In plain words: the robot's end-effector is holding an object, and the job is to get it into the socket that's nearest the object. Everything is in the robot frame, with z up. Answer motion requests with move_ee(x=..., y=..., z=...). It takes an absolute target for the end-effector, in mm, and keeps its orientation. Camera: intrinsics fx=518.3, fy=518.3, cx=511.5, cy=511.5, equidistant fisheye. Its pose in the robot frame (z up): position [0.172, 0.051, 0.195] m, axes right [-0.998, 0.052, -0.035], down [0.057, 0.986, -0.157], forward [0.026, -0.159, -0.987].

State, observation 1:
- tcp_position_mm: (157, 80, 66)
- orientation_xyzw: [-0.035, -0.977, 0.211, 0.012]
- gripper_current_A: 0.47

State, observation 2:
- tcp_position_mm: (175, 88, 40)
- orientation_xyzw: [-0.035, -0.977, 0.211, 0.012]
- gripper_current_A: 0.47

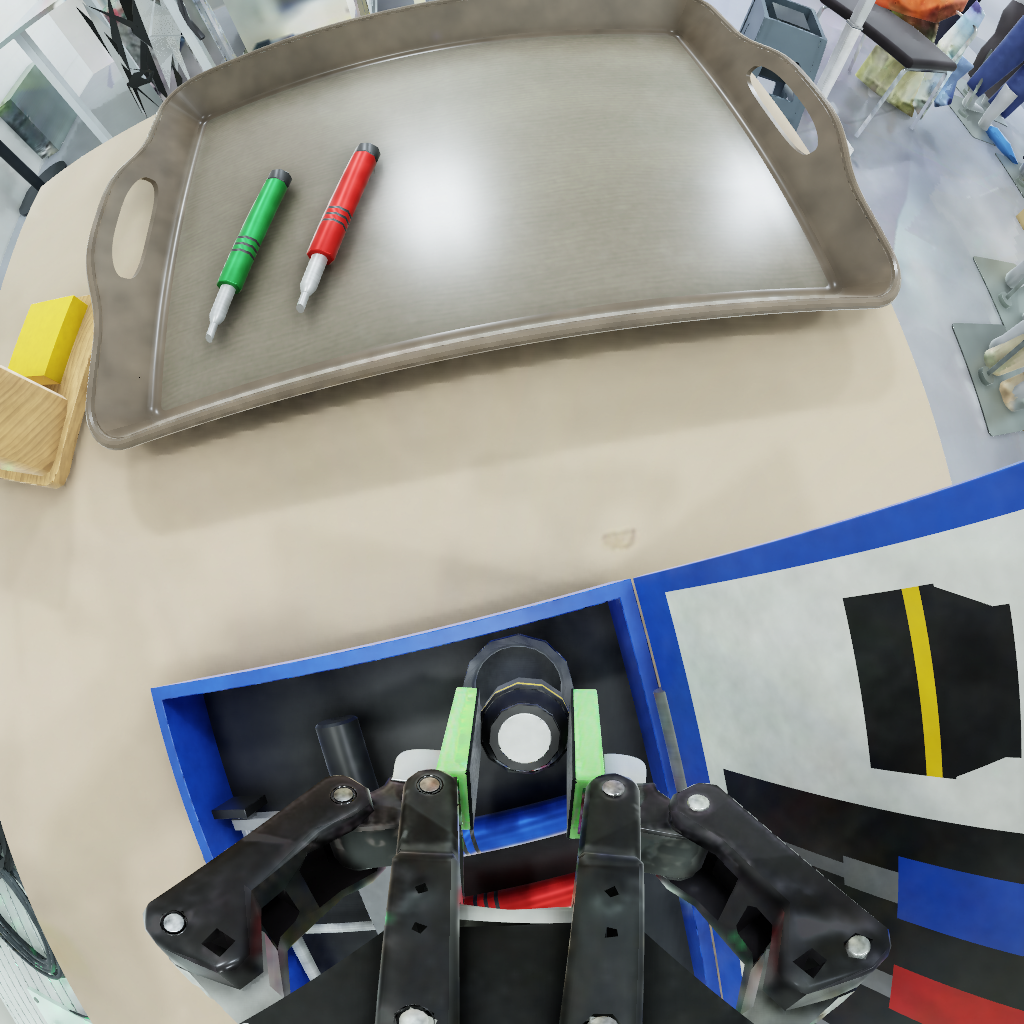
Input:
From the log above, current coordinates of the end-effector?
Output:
(175, 88, 40)
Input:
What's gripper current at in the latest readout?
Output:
0.47 A
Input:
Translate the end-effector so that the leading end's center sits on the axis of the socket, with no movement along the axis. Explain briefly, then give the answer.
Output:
Now at (175, 88, 40)
Move by (3, -8, 0)
x: 175 + 3 = 178
y: 88 - 8 = 80
z: 40 + 0 = 40
=> move_ee(x=178, y=80, z=40)
